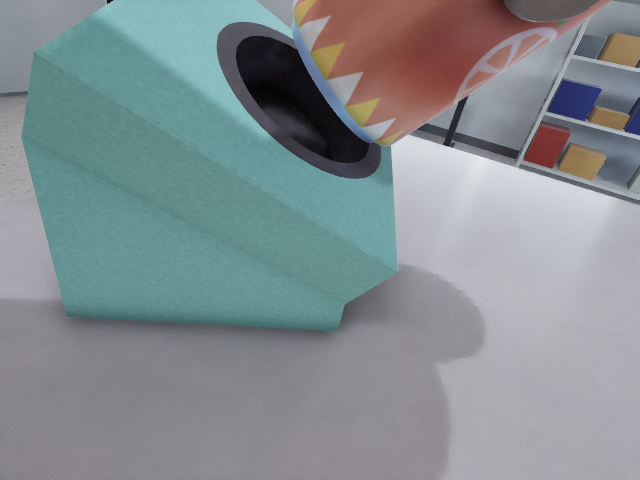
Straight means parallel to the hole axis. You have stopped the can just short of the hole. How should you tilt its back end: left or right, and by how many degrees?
Left, 12°
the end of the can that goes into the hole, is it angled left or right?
left
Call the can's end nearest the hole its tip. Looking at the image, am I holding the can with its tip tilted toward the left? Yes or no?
Yes
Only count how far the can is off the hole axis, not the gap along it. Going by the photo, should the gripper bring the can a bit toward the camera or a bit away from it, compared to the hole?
A bit toward the camera, 2.1 mm.
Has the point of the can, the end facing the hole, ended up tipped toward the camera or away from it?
Toward the camera
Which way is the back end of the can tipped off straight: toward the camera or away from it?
The back end is tipped away from the camera.
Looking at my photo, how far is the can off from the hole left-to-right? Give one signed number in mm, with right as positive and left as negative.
+4.7 mm
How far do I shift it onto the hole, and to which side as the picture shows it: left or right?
4.7 mm to the left
